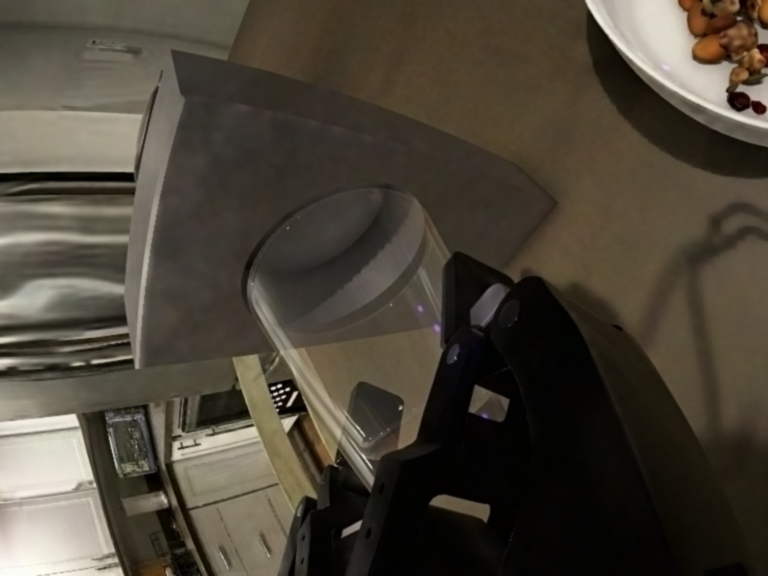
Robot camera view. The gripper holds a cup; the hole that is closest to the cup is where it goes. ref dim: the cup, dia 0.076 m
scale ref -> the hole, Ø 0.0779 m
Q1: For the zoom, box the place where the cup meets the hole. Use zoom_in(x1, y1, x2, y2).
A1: zoom_in(210, 110, 560, 460)
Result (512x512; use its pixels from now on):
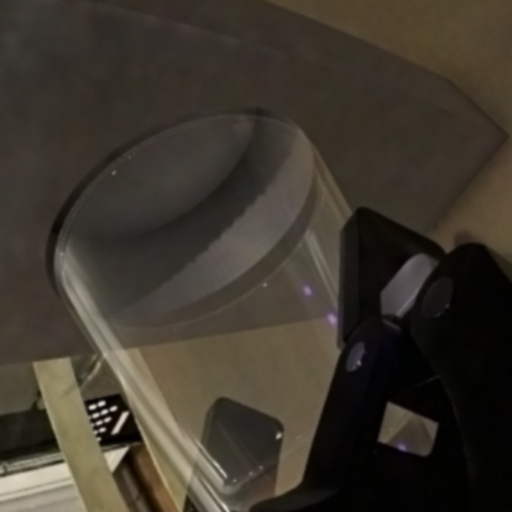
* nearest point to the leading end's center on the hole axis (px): (196, 240)
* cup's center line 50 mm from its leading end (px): (290, 398)
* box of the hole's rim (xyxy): [45, 105, 313, 318]
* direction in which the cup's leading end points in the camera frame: [-0.45, -0.70, 0.55]
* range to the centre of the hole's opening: 15.1 cm
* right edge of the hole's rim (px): (312, 153)
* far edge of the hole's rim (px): (224, 286)
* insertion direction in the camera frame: [-0.49, -0.73, 0.47]
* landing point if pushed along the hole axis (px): (189, 225)
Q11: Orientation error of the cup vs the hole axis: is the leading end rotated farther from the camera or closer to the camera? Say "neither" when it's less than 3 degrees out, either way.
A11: farther
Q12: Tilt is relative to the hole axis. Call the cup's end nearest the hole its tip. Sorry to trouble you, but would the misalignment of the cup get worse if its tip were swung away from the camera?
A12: Yes
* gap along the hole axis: 4.8 mm
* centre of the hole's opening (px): (188, 227)
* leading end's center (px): (197, 238)
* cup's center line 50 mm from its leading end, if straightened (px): (297, 400)
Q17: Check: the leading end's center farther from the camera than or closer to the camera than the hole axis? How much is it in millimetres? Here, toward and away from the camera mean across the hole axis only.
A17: closer, 0.5 mm
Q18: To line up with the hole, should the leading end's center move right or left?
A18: left
